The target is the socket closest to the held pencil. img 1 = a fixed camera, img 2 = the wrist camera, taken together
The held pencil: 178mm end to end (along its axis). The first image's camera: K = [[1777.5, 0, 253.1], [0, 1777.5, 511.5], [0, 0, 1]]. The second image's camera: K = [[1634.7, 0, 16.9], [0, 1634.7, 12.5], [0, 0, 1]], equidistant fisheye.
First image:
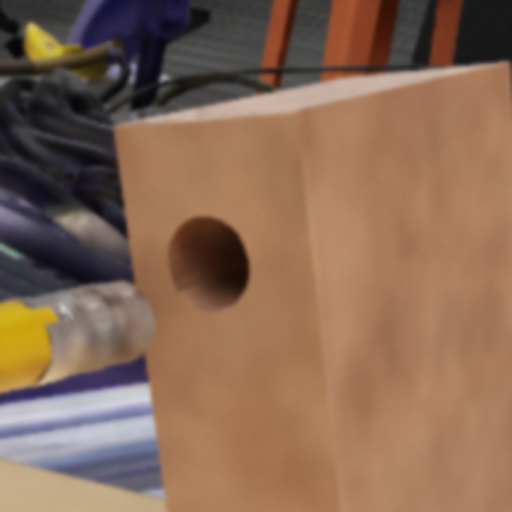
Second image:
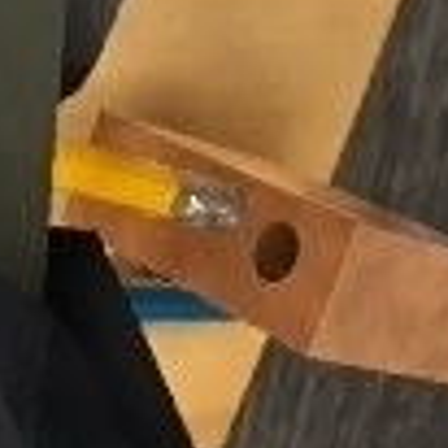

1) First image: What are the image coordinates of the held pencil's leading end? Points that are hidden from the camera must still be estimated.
(121, 322)

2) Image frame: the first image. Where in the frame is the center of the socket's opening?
(207, 264)

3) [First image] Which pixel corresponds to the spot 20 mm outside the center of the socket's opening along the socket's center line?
(84, 305)

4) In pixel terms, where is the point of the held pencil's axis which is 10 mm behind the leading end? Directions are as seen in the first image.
(54, 336)

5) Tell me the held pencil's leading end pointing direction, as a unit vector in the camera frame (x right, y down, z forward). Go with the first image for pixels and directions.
[0.54, -0.22, 0.82]

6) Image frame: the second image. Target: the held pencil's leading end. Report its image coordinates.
(225, 209)

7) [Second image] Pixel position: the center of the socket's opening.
(276, 251)

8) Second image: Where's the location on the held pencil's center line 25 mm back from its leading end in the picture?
(110, 177)

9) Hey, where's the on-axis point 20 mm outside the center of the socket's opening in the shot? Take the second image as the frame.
(183, 228)

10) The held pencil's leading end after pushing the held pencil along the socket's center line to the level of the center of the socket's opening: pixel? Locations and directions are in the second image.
(270, 221)

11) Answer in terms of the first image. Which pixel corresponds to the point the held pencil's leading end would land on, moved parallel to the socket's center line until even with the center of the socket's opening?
(179, 301)

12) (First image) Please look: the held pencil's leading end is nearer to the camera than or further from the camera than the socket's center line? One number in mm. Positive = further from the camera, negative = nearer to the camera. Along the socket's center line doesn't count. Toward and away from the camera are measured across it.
4.7

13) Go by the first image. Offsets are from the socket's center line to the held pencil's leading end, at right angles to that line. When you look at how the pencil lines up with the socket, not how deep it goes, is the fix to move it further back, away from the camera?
No

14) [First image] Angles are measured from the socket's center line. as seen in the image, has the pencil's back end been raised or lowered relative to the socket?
it's been raised.

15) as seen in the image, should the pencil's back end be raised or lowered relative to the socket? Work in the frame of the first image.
it should be lowered.
